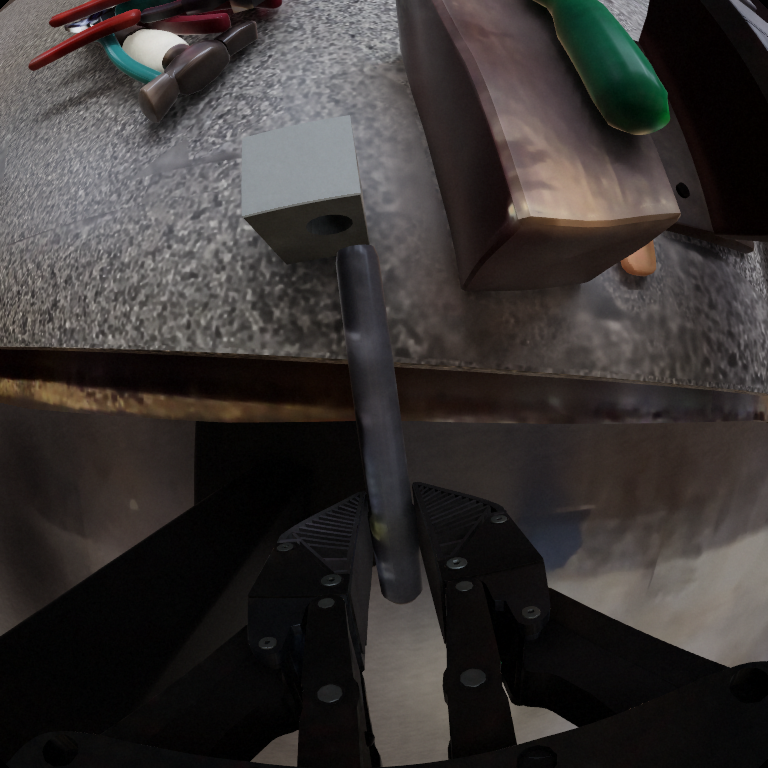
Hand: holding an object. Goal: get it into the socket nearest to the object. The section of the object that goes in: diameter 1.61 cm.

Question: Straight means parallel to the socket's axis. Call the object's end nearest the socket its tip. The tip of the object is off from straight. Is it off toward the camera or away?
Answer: toward

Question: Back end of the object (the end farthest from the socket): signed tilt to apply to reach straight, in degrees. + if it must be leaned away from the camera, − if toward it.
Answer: -4°

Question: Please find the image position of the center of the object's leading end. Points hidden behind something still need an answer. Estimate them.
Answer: [355, 250]

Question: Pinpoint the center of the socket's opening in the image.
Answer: [329, 225]

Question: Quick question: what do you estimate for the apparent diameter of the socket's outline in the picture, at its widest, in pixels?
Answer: 48 px

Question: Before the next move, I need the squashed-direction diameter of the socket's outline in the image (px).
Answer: 20 px

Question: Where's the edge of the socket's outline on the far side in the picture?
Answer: [331, 234]

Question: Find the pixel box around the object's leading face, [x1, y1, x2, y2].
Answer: [336, 243, 375, 255]

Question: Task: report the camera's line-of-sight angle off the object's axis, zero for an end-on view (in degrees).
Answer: 74 degrees

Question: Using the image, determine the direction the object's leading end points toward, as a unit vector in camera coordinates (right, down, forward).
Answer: [-0.13, -0.99, -0.08]

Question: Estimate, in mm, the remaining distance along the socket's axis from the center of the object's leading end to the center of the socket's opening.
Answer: 11.9 mm

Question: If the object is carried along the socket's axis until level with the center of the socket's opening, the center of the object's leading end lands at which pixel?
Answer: [352, 221]

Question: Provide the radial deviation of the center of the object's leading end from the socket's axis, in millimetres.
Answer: 8.8 mm
